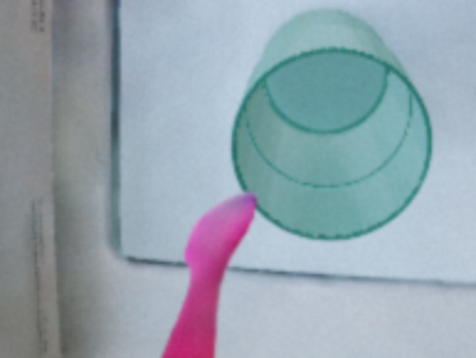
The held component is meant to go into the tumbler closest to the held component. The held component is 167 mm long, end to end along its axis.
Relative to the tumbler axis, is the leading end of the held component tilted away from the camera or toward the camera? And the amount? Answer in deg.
0°
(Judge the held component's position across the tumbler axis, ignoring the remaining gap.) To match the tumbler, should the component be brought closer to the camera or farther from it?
Closer
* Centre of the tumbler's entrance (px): (331, 147)
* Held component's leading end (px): (227, 201)
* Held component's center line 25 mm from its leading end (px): (220, 226)
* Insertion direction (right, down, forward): [0.01, -0.22, 0.98]
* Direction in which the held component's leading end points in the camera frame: [0.00, -0.21, 0.98]
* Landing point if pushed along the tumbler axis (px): (230, 191)
